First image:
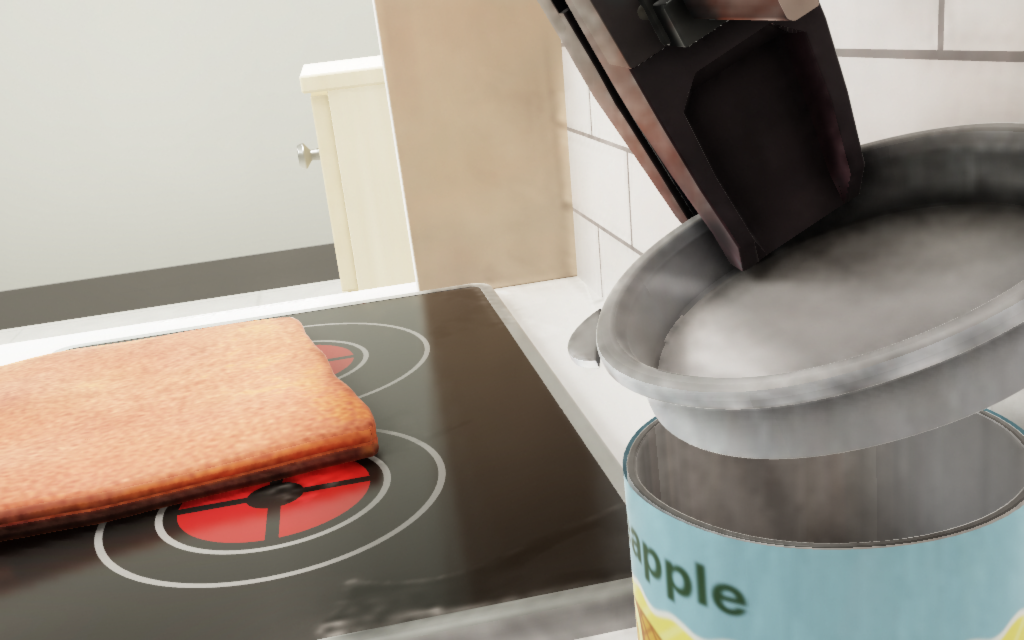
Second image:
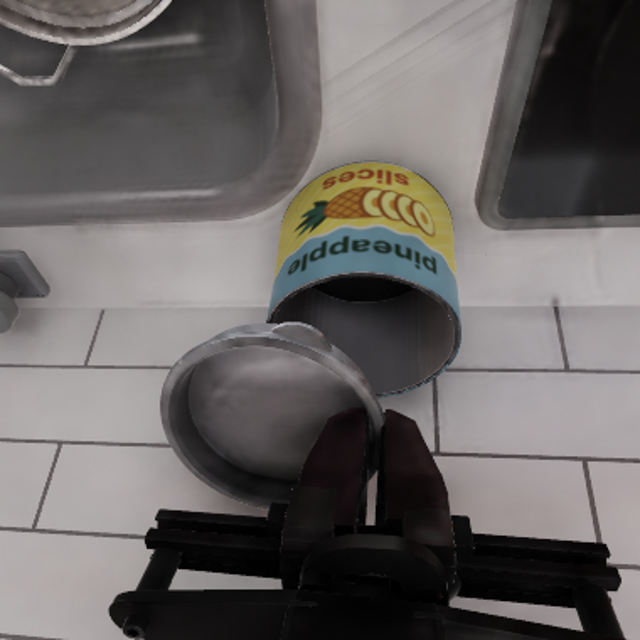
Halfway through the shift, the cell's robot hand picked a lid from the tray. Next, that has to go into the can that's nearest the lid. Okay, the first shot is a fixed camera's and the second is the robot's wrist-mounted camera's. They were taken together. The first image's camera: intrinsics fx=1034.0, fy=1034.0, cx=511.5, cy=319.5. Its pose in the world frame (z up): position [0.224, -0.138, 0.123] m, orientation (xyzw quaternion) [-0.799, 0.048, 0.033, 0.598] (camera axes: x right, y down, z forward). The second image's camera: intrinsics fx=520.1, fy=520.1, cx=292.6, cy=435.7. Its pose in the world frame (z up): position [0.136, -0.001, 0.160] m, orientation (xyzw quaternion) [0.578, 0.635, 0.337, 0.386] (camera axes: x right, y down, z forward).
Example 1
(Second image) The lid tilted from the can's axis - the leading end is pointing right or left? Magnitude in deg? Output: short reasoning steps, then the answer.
Leading end at (277, 410)
10 mm back along its center line: (270, 432)
If it were straight, that would be at (273, 439)
The difference has a component of 2.8 px left
At about 3.44 px/mm, that's 2.8 / 3.44 = 0.8 mm
Its rear end leans asin(0.8 / 10) = 5° that way, so its leading end points right
Answer: 5° right
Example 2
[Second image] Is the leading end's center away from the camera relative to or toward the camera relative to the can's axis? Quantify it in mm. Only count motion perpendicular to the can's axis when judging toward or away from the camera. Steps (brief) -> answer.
The second image: leading end at (277, 410), can at (359, 345)
The first image: leading end at (860, 320), can at (822, 450)
Let g be the gap along the axis, d the offset away from the second image's camera, and s the offset to the right in the second image
s ≈ -23.9 mm
In the second image it looks 20.0 mm out along the axis: 0.78 g + 0.62 d + 0.05 s = 20.0
In the first image it looks 5.4 mm across the axis (right is positive): 0.95 d - 0.33 s = 5.4
Solving: g = 29.3 mm, d = -2.6 mm
Answer: 2.6 mm toward
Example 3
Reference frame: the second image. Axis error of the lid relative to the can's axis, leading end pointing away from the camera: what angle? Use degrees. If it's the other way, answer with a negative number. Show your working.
If it were straight, the lid would be seen about 59° from end-on
It's seen about 41° from end-on
Its rear end leans 59 - 41 = 18° toward the camera, so its leading end points away from the camera
Answer: +18
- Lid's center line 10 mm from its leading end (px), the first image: (837, 255)
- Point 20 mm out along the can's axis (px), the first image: (818, 333)
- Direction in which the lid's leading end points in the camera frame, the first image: [0.42, 0.84, 0.35]
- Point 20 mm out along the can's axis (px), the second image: (356, 395)
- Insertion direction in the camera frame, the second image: [0.10, -0.87, 0.47]
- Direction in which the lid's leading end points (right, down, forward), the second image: [0.17, -0.66, 0.73]
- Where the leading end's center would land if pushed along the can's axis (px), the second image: (287, 334)
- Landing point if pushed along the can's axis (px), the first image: (864, 521)
